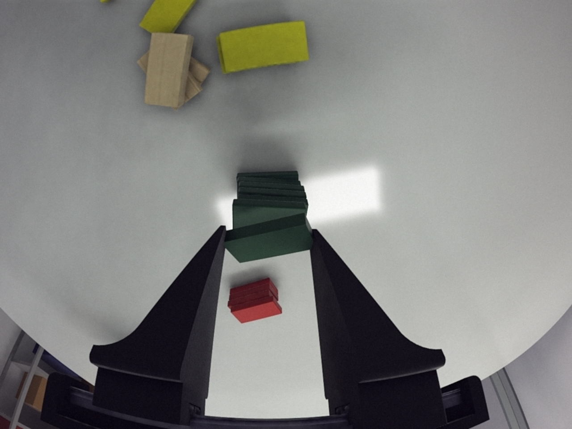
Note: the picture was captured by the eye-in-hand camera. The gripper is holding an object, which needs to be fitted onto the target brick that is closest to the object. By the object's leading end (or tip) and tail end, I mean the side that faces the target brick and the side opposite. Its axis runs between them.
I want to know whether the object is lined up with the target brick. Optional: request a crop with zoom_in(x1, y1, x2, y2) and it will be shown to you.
zoom_in(180, 150, 340, 310)
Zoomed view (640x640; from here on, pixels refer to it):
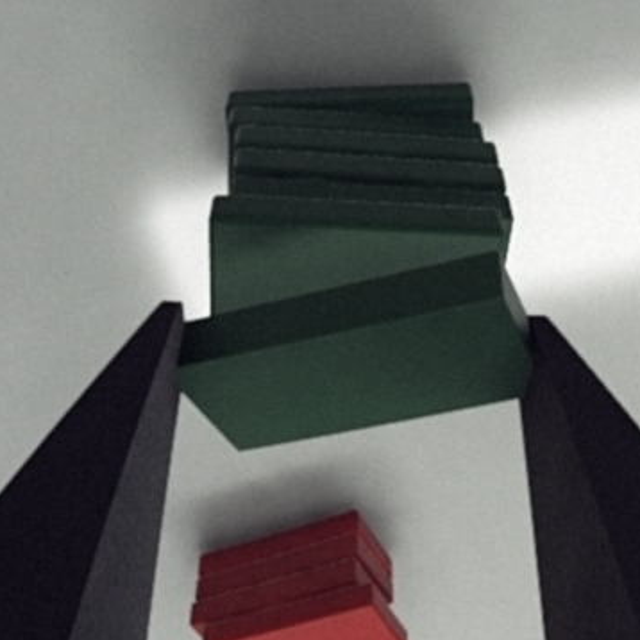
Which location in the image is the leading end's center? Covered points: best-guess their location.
(356, 336)
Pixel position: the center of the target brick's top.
(352, 286)
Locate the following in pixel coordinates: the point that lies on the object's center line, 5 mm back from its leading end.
(356, 370)
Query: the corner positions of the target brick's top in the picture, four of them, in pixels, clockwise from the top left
(205, 215), (508, 231), (488, 350), (207, 337)
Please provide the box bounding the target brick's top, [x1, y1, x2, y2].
[205, 215, 508, 350]
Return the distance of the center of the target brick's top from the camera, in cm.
16.1 cm
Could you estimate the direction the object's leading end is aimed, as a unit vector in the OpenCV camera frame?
[-0.03, -0.78, 0.63]
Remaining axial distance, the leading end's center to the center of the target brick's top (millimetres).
23.0 mm
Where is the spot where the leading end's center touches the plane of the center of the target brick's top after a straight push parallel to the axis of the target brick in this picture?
(356, 233)
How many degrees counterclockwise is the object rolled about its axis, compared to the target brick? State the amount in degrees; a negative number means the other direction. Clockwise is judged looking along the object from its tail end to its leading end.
25
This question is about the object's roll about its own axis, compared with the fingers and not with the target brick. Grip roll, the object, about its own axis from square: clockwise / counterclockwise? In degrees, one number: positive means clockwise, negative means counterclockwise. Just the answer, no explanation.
-24
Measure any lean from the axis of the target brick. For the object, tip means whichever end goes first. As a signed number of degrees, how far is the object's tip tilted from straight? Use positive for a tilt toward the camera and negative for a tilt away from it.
+16°
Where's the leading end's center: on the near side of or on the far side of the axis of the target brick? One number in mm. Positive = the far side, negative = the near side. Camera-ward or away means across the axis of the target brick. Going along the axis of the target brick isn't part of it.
-9.2
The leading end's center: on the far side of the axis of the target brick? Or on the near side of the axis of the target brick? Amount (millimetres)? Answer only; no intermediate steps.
Near side, 9.2 mm
